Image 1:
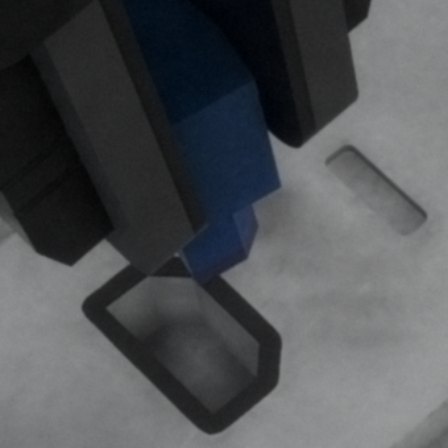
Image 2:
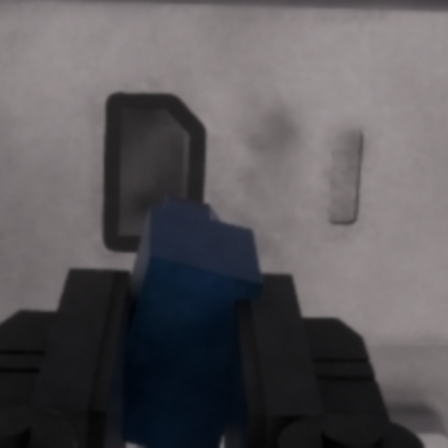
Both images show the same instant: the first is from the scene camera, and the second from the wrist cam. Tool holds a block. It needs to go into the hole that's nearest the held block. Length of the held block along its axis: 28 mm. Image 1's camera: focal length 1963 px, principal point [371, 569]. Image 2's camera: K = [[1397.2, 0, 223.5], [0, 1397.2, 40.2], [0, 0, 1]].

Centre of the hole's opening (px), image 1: [191, 333]
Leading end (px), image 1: [192, 201]
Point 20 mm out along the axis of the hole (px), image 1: [164, 235]
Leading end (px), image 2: [181, 267]
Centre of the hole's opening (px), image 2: [154, 173]
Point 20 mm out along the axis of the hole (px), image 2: [161, 220]
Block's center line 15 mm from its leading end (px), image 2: [180, 314]
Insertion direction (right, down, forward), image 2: [-0.09, -0.21, 0.97]
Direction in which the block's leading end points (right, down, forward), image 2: [-0.02, -0.20, 0.98]
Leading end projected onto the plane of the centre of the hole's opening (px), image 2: [169, 197]
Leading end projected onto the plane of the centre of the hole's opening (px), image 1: [226, 340]

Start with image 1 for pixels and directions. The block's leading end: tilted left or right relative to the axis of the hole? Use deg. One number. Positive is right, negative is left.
4

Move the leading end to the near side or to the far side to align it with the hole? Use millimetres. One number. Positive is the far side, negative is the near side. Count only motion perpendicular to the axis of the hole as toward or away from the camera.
2.1

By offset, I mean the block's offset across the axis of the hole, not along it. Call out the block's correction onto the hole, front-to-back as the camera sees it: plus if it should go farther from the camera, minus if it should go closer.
+2.1 mm
